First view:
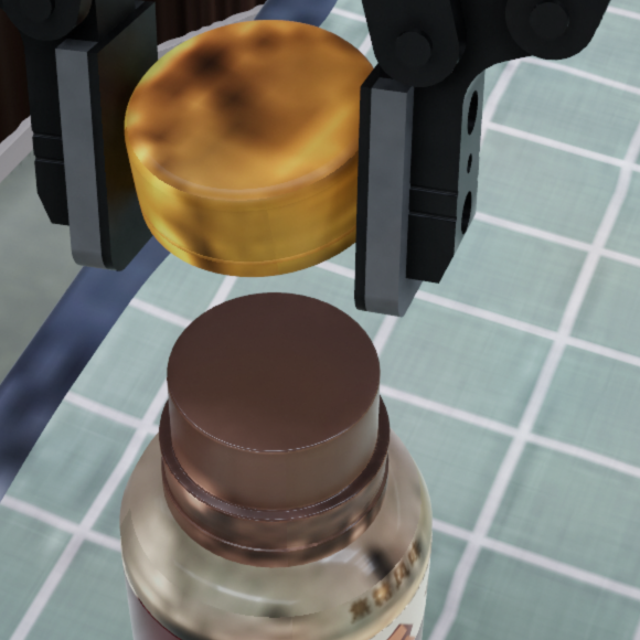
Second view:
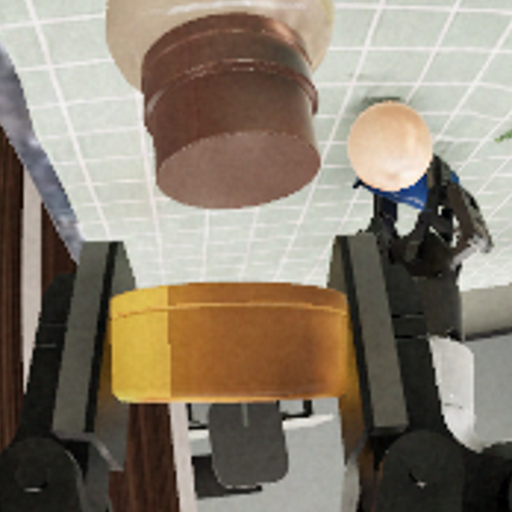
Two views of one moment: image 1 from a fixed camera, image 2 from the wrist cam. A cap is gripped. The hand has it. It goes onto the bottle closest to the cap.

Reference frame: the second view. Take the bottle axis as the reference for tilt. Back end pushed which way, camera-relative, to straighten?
Toward the camera.

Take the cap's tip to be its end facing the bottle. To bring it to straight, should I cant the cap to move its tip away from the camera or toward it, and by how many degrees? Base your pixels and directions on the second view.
Tip away from the camera, 6°

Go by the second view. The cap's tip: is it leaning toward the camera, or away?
toward

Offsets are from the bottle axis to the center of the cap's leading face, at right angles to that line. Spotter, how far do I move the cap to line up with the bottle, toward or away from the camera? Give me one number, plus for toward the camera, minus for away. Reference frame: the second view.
-11.8 mm

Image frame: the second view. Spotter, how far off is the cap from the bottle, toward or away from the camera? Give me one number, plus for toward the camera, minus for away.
+11.8 mm

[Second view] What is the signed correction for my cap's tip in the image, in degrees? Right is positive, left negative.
-6°

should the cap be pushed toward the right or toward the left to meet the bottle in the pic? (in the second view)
toward the right
